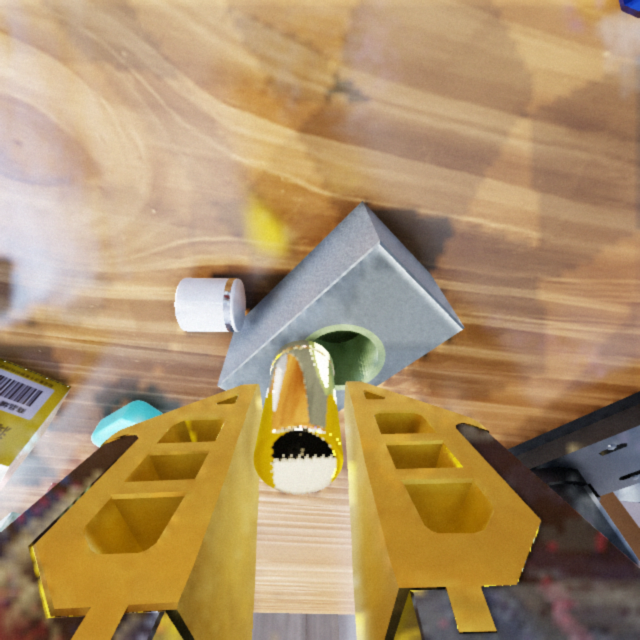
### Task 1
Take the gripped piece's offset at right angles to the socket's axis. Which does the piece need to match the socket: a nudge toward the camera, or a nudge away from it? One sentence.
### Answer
It needs a nudge away from the camera.
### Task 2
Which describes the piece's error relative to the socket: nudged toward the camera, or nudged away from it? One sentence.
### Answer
It's nudged toward the camera.
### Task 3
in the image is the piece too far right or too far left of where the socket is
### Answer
too far left
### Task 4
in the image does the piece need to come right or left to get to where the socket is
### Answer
right
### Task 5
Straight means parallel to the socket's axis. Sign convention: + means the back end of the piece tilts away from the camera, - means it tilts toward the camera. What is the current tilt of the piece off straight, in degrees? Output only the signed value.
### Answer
-13
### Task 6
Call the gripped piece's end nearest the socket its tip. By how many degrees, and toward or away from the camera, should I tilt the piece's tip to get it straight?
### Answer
13 degrees, toward the camera.
